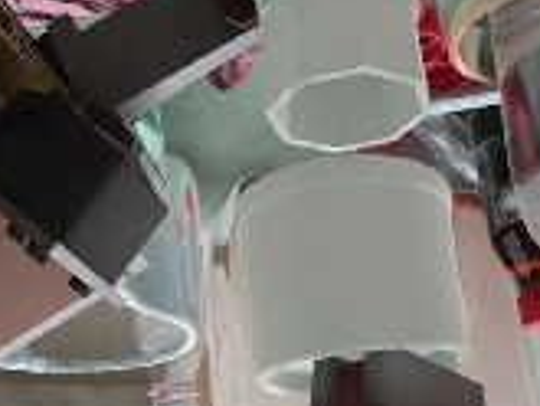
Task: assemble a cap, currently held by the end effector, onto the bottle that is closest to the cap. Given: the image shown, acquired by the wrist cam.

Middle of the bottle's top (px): [349, 113]
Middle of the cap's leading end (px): [341, 197]
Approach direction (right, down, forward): [-0.15, -0.85, 0.50]
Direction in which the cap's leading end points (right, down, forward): [-0.16, -0.85, 0.50]
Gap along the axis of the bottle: 14 mm
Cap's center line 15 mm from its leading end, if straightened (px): [353, 296]
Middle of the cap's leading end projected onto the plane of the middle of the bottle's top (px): [331, 114]
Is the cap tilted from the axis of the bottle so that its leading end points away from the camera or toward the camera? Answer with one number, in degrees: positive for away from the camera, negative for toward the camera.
0
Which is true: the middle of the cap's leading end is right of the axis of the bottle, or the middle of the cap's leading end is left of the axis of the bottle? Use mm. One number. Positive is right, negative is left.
-3
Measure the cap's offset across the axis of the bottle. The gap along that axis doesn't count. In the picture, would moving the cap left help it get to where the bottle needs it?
No
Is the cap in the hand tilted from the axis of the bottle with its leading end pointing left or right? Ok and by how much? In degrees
0°
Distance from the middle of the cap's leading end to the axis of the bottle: 3 mm
